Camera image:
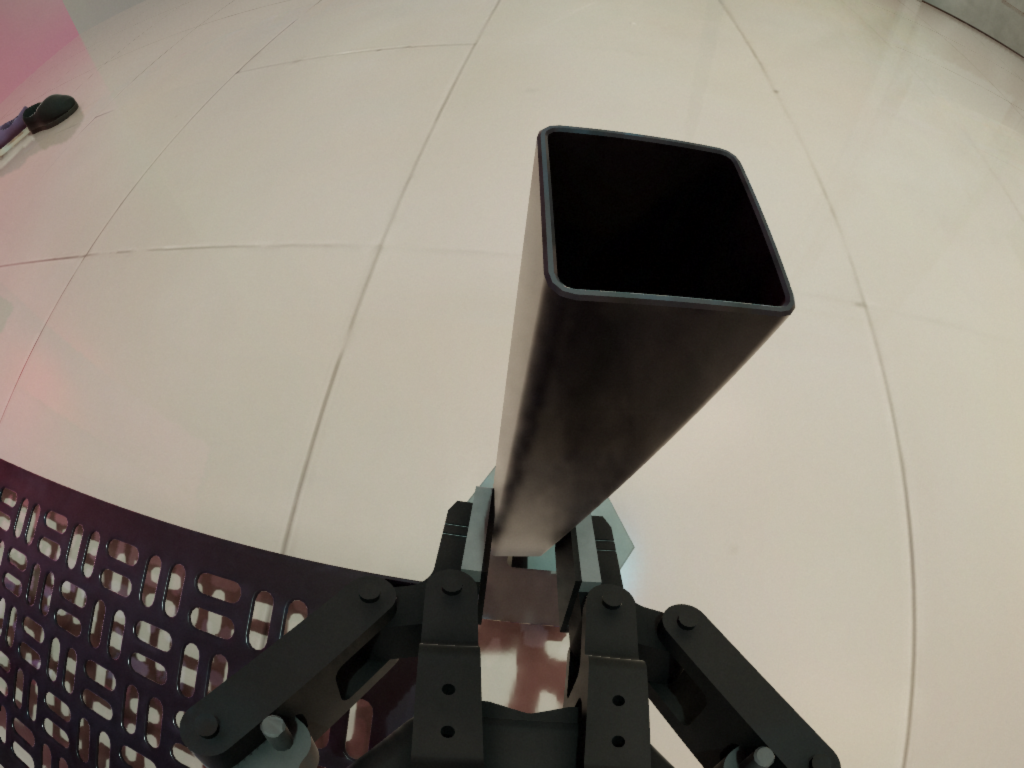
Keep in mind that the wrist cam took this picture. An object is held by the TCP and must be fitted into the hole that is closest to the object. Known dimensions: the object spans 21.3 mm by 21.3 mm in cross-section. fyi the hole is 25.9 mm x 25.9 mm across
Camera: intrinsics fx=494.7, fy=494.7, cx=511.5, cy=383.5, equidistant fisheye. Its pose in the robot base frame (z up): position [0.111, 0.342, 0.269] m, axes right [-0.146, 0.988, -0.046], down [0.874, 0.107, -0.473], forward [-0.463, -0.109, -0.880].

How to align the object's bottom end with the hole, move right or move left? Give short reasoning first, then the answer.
Leading end at [516, 530], hole at [539, 540]
Gap along the axis ≈ 22.5 mm
Pushed straight in, it lands at [518, 540]
Its miss has a component of 20.2 px left
Scale that way ≈ 2.28 px/mm
Offset = 20.2 / 2.28 = 8.9 mm
Final answer: right
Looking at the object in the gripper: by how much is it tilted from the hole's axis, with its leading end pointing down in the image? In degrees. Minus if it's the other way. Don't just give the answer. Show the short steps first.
Leading end at [516, 530]
50 mm back along its center line: [529, 504]
If it were straight, that would be at [510, 497]
The difference has a component of 6.8 px down in the image
At about 3.19 px/mm, that's 6.8 / 3.19 = 2.1 mm
Its tail end leans asin(2.1 / 50) = 2° that way, so its leading end points up in the image
Final answer: -2
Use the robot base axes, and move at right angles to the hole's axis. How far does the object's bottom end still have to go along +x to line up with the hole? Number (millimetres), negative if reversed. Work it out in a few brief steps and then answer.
Move right ≈ 8.9 mm, along [-0.15, 0.99, 0.00]
Move down in the image ≈ 0.5 mm, along [0.99, 0.15, 0.00]
x: 8.9 × -0.15 + 0.5 × 0.99 = -0.8 mm
Final answer: -0.8
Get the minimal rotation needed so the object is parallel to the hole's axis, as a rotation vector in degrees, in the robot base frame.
[7, -1, 0]
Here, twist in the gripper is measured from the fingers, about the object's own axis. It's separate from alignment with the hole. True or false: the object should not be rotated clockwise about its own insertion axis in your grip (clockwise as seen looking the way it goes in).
False
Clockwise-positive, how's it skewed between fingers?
-6°
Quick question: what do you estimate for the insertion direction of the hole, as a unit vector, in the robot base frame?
[0.00, 0.00, -1.00]
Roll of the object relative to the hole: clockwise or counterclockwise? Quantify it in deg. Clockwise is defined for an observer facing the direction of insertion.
counterclockwise, 6 deg
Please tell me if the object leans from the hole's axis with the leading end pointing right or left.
left
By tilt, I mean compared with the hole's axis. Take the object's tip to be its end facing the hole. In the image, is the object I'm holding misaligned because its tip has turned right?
No
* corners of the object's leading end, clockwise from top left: [490, 503], [543, 504], [543, 556], [489, 556]
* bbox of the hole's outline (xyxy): [506, 510, 570, 571]
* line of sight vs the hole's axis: 10 deg
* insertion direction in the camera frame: [0.05, 0.47, 0.88]
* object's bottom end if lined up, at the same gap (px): [539, 530]
